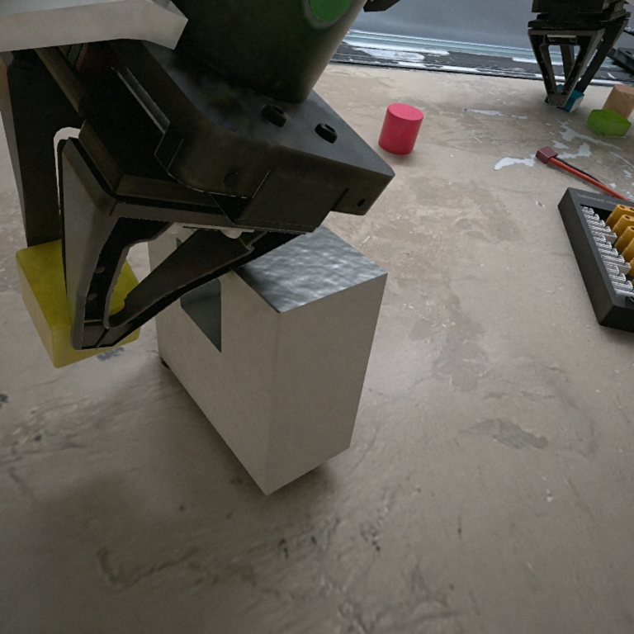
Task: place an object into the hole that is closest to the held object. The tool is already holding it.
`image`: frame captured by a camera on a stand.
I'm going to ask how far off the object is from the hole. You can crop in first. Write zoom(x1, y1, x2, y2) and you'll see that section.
zoom(0, 120, 290, 410)
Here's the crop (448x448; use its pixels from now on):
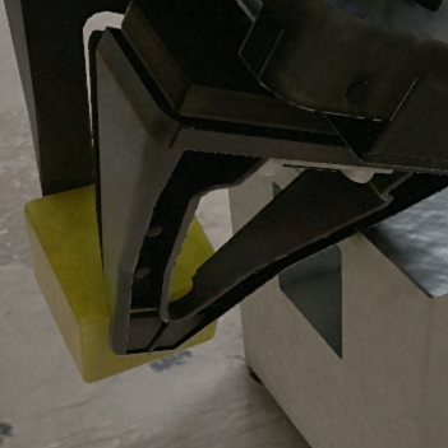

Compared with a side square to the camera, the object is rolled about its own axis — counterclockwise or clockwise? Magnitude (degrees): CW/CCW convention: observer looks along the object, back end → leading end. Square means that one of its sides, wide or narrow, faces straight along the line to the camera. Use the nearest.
counterclockwise, 28°

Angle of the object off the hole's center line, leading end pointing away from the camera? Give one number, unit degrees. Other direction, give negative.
+1

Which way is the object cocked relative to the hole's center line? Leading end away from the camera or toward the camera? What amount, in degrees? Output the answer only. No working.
away, 1°

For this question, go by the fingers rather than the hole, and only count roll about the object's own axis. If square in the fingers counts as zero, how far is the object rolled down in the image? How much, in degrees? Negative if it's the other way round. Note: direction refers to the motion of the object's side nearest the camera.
+10

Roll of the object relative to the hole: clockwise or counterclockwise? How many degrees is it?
clockwise, 25°

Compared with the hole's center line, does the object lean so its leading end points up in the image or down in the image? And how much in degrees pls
up, 1°

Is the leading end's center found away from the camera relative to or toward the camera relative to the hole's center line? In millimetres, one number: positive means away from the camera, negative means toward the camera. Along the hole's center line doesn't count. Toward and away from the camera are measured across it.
+10.0

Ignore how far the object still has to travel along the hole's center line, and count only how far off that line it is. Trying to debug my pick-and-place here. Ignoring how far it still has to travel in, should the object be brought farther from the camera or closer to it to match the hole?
Closer
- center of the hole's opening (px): (307, 270)
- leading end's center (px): (193, 255)
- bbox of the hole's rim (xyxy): [271, 179, 342, 361]
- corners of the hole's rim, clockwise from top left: (271, 179), (341, 249), (342, 361), (278, 287)
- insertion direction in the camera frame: [0.79, -0.31, 0.53]
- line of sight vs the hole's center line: 69°
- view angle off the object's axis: 75°
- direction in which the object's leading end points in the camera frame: [0.78, -0.33, 0.53]
